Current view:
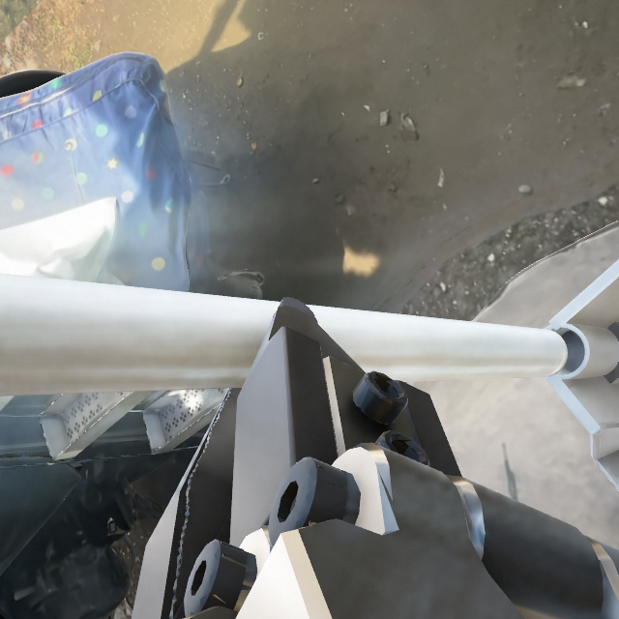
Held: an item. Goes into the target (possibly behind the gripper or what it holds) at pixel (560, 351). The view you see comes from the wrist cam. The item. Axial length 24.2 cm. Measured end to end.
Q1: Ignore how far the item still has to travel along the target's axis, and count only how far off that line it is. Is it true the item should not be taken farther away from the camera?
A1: No
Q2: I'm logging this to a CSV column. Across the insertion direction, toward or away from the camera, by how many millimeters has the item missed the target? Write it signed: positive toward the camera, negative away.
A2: 2.0
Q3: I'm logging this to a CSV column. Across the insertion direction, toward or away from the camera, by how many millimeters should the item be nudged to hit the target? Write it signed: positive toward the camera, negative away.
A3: -2.0
